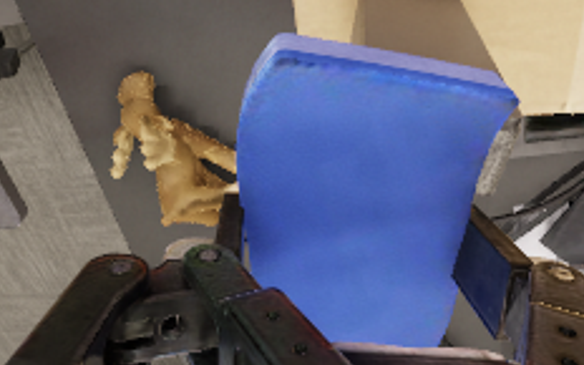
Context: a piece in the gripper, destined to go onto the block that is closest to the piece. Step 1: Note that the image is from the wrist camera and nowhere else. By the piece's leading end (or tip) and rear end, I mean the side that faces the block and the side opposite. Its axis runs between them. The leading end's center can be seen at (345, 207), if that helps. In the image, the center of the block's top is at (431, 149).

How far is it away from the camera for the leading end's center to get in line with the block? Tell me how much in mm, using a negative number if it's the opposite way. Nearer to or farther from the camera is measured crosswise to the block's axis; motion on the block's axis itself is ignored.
-12.9
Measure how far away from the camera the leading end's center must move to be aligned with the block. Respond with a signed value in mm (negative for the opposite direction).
-12.9
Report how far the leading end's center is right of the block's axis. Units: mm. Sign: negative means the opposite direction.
-28.5
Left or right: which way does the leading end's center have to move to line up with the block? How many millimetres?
28.5 mm right
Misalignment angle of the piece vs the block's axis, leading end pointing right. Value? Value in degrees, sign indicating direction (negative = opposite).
-9
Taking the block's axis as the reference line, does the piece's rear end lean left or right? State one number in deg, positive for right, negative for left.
9
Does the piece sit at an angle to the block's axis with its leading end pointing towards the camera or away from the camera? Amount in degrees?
2° away
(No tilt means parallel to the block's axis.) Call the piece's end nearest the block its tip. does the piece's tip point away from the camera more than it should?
yes
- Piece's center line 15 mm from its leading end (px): (351, 236)
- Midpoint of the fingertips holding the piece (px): (342, 218)
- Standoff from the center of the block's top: 11.9 mm
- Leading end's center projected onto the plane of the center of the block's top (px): (346, 185)
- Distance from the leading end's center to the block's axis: 31.3 mm
